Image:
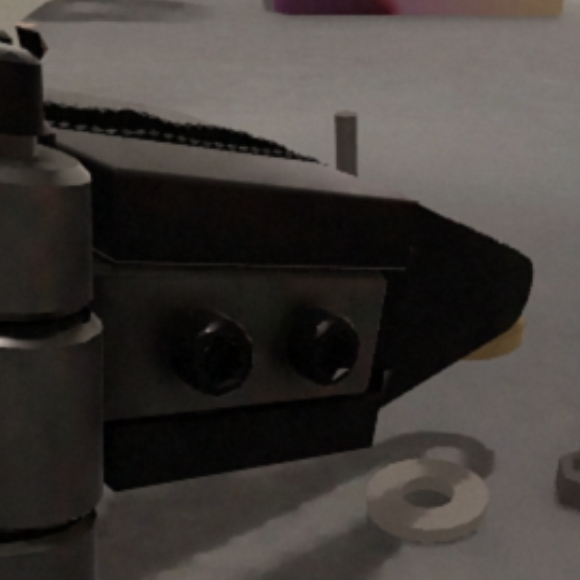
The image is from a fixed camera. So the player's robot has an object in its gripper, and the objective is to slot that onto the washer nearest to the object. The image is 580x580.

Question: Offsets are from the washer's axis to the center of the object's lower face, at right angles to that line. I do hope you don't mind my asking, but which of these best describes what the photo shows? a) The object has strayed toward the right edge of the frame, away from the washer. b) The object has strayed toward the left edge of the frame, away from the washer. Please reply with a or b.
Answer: a
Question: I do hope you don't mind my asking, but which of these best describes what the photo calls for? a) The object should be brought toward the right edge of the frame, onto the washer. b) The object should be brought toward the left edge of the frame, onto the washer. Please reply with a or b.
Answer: b
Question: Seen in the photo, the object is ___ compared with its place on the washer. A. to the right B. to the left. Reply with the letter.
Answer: A
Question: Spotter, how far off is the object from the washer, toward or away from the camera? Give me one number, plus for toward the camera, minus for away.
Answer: -11.3 mm
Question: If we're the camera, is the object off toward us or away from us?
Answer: away from us
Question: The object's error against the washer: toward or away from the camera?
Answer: Away
